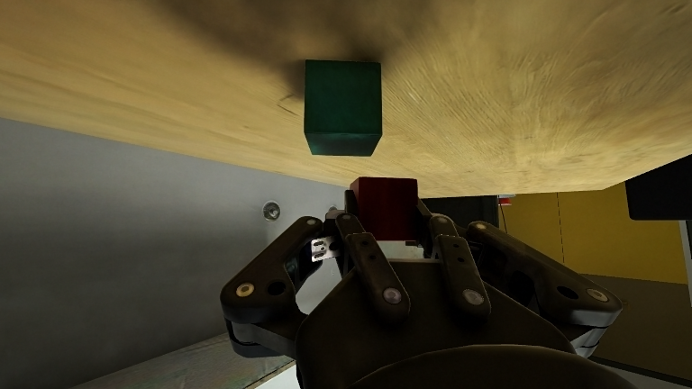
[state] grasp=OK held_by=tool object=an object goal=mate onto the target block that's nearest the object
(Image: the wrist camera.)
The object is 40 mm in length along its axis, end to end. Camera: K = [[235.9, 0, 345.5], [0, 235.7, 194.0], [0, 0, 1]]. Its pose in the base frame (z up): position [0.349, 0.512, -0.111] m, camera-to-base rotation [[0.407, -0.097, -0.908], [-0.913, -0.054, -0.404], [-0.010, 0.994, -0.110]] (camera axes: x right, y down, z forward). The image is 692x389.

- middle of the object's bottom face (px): x=380, y=181
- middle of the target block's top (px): x=342, y=147
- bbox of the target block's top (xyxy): [303, 133, 383, 156]
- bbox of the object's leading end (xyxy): [349, 175, 418, 186]
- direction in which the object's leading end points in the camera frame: [0.01, -0.99, 0.10]
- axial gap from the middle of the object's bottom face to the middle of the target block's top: 26.0 mm
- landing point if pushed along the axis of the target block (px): x=379, y=145
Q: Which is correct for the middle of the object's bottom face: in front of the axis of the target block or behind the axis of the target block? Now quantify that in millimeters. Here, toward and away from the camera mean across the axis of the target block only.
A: Hard to tell from this view: probably between 3.0 mm in front and 7.0 mm behind. A closer look or another angle would help.
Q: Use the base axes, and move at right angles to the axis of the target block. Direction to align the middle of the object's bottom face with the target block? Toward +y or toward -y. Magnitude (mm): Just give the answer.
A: +y, 23.3 mm
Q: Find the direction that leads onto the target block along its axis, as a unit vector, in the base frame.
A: [0.00, 0.00, -1.00]
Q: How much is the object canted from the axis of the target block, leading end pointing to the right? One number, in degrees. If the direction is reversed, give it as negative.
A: 0
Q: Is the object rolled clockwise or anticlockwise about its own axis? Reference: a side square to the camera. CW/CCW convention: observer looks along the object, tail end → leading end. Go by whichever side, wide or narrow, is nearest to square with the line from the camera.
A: clockwise
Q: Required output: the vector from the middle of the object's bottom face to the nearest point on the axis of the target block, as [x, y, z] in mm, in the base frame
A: [-14.0, 23.3, 0.0]
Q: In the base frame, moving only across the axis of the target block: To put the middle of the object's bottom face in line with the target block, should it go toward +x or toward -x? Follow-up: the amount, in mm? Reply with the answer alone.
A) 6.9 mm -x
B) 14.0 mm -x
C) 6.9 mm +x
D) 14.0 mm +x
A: B
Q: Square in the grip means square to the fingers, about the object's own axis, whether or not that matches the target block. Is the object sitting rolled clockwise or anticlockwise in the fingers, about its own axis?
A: clockwise
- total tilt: 1°
